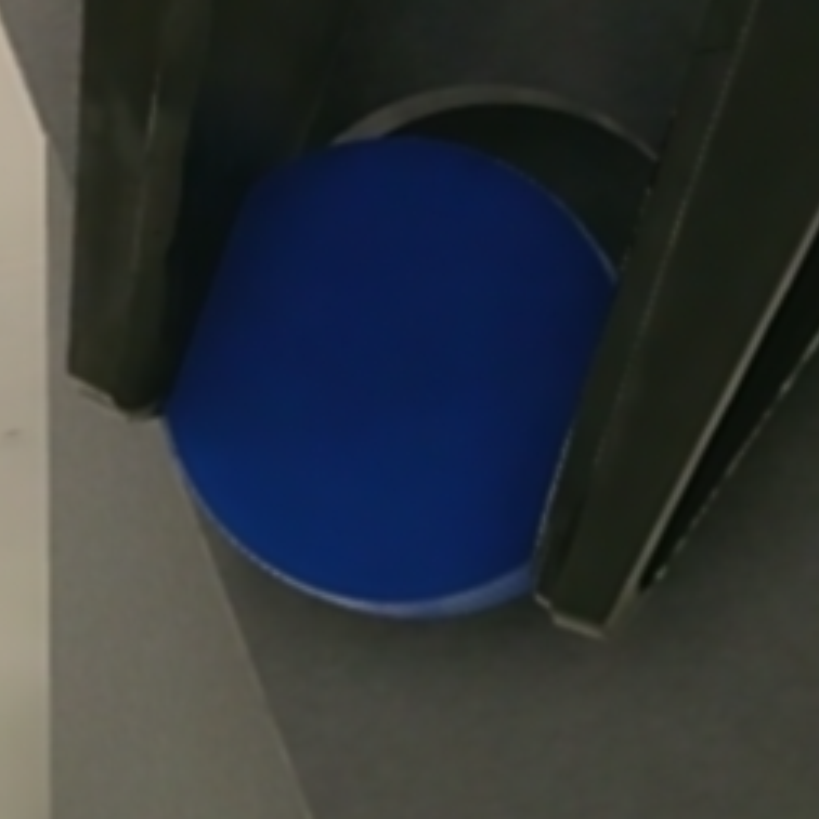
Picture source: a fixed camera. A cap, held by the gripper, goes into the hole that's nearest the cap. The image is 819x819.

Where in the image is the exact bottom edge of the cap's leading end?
(422, 617)

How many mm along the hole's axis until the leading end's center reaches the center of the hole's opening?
Can't tell exactly from nearly end-on: about 5 to 30 mm. A look from the side would settle it.

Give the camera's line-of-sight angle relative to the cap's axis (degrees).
11

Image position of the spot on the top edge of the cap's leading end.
(408, 162)

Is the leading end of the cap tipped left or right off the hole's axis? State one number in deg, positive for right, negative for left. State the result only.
0

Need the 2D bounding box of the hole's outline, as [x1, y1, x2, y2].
[251, 86, 721, 552]

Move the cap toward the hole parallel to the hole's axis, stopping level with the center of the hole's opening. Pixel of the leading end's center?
(442, 403)

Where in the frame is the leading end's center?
(415, 386)

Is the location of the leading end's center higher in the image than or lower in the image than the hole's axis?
Lower

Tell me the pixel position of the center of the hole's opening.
(481, 315)
